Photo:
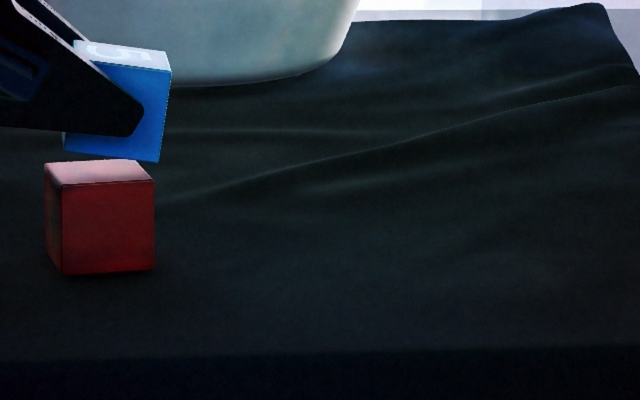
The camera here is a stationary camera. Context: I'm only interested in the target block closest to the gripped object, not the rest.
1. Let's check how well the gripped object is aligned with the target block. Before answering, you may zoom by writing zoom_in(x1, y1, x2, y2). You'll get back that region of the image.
zoom_in(0, 0, 250, 250)
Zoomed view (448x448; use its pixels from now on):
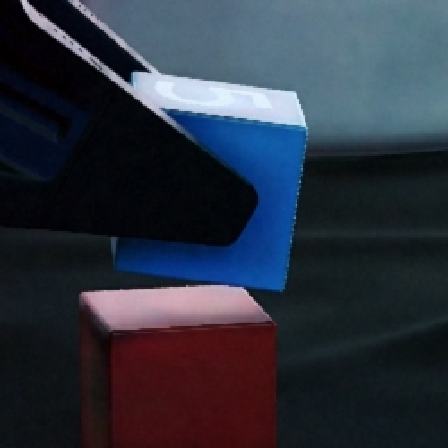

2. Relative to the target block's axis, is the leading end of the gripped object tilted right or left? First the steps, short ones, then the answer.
Leading end at (195,261)
20 mm back along its center line: (210,152)
If it were straight, that would be at (194,151)
The difference has a component of 15.9 px right
At about 5.7 px/mm, that's 15.9 / 5.7 = 2.8 mm
Its back end leans asin(2.8 / 20) = 8° that way, so its leading end points left
Answer: left

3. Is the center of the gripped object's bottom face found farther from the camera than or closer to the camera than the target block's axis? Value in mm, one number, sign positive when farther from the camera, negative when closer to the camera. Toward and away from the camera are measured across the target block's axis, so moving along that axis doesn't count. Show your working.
Leading end at (195,261), target block at (176,306)
Gap along the axis ≈ 9.0 mm
Pushed straight on, it lands at (195,310)
Its miss has a component of 4.8 px closer to the camera
Scale that way ≈ 1.4 px/mm
Offset = 4.8 / 1.4 = 3.4 mm
Answer: -3.4

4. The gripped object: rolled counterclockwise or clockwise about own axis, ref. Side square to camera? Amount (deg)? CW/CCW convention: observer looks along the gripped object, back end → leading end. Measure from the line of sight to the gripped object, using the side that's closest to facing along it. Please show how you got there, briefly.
Across its leading end, its midline runs from (110,251) to (278,272)
Square to the camera, that would run from (111,249) to (278,273)
So it's rolled about 4° counterclockwise
Answer: 4° counterclockwise

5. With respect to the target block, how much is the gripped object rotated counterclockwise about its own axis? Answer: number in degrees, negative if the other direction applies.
-9

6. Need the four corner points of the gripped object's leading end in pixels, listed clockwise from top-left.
(108,230), (273,251), (283,293), (113,272)

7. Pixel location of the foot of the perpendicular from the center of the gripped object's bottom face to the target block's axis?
(176,257)
